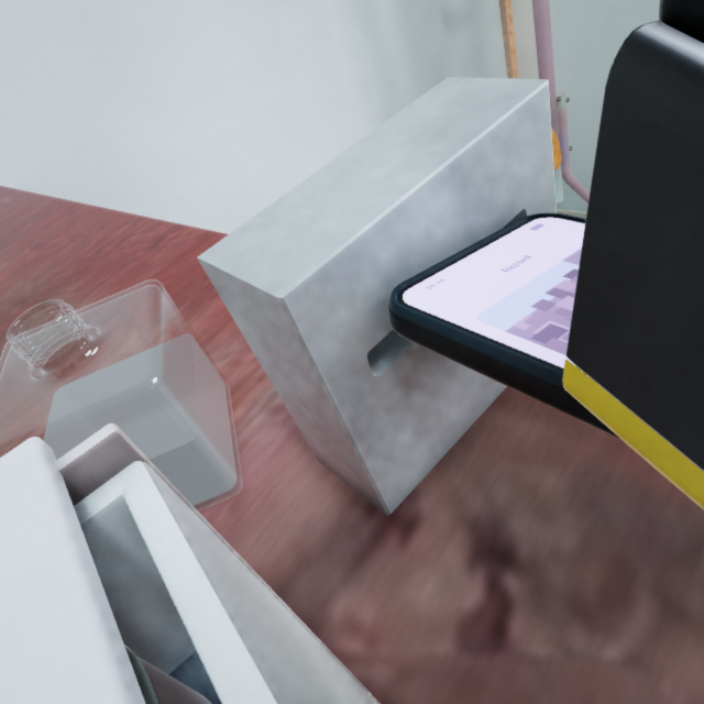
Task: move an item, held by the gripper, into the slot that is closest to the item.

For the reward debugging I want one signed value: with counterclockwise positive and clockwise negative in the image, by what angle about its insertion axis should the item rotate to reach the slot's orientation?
14°
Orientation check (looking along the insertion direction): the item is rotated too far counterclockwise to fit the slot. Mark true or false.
False
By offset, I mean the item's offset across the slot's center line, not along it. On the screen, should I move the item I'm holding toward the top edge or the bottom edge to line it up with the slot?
bottom
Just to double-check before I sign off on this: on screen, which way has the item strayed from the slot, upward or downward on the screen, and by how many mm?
Upward, 9 mm
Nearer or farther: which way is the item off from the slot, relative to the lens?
Nearer
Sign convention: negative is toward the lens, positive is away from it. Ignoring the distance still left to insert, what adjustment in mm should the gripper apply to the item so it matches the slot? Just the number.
3
